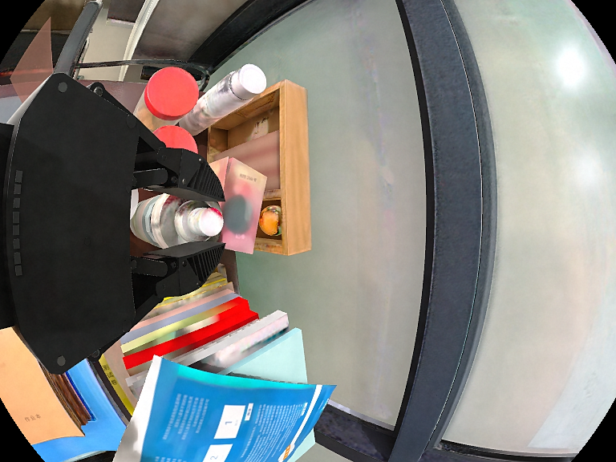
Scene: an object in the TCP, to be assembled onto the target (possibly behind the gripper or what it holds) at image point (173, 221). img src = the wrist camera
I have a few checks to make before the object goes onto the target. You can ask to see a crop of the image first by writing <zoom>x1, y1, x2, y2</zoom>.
<zoom>110, 150, 230, 270</zoom>
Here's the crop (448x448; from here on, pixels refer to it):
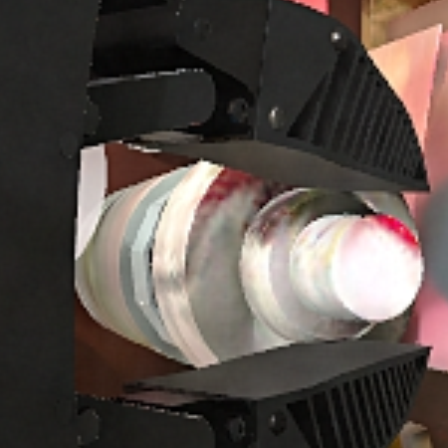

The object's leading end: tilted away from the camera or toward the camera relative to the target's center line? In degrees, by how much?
toward, 2 deg

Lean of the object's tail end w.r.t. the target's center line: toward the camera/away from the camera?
away

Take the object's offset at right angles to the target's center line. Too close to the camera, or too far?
Too close.

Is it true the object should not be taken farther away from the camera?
No

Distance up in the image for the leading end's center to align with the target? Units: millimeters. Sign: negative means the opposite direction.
0
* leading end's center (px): (272, 265)
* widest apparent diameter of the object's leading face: 257 px
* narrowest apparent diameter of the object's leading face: 227 px
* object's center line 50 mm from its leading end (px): (366, 267)
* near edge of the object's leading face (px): (151, 261)
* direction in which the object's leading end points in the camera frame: [-0.78, -0.04, 0.62]
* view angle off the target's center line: 18 deg

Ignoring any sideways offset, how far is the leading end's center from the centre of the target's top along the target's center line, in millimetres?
Can't tell exactly from this far: probably 25 to 52 mm. A closer look would settle it.
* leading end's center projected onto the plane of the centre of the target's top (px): (223, 263)
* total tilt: 2 deg
